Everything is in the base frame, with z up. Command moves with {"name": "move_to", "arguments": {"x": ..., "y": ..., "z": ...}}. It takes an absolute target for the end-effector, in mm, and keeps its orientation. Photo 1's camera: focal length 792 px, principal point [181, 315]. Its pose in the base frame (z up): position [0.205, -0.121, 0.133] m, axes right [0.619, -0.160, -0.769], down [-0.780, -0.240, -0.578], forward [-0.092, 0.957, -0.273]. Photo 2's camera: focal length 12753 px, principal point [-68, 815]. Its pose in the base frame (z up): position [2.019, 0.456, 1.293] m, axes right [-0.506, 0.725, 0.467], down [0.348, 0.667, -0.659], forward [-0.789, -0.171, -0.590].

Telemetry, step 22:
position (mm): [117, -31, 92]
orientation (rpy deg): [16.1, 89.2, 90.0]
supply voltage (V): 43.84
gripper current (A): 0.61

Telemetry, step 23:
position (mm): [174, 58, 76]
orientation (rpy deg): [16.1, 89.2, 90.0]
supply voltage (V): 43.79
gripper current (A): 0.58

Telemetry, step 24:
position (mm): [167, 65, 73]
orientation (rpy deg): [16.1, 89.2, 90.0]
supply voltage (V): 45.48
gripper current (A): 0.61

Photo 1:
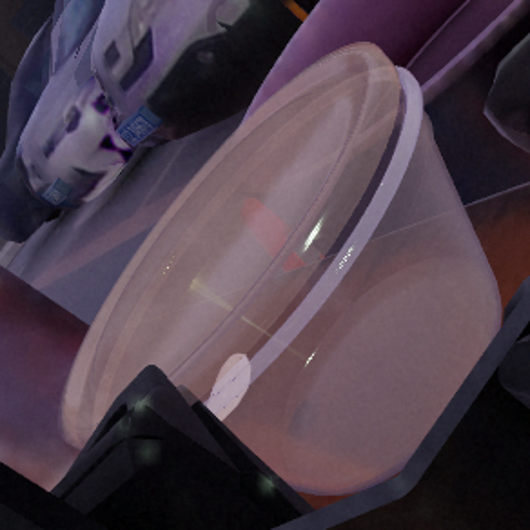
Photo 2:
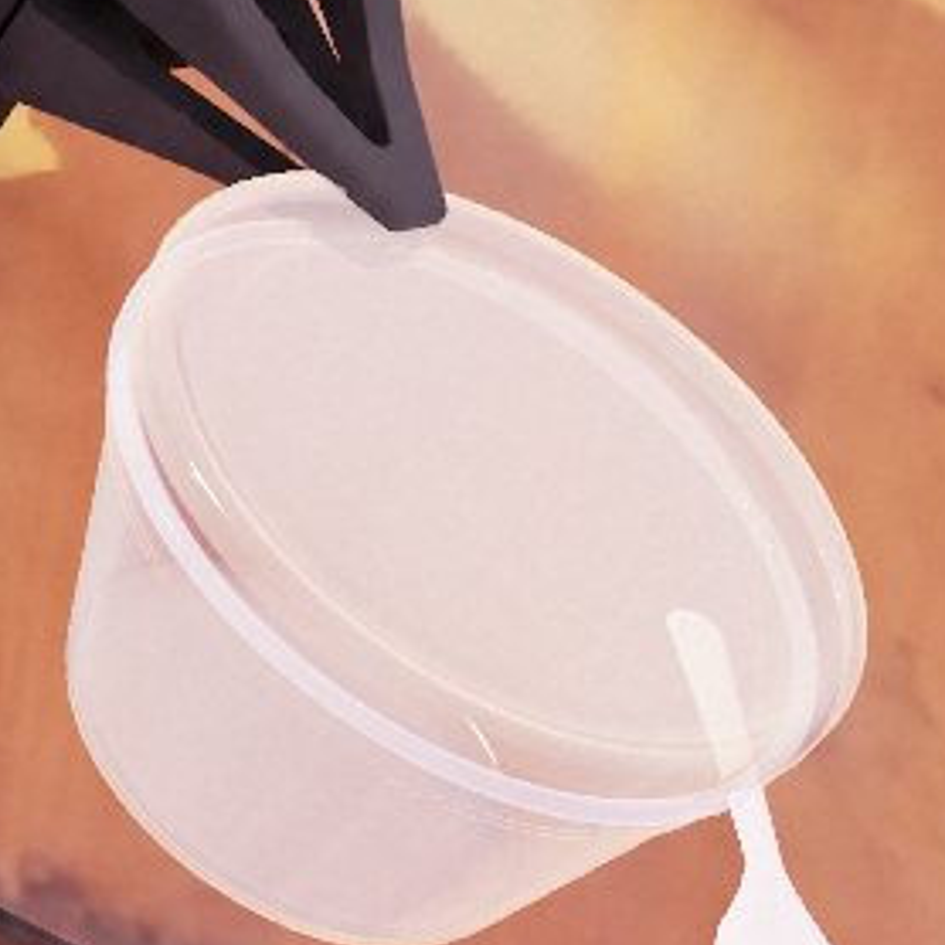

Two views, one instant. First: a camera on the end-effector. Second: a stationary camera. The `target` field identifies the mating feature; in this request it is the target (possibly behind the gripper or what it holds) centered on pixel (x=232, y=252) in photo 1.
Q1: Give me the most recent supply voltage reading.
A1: 45.48 V
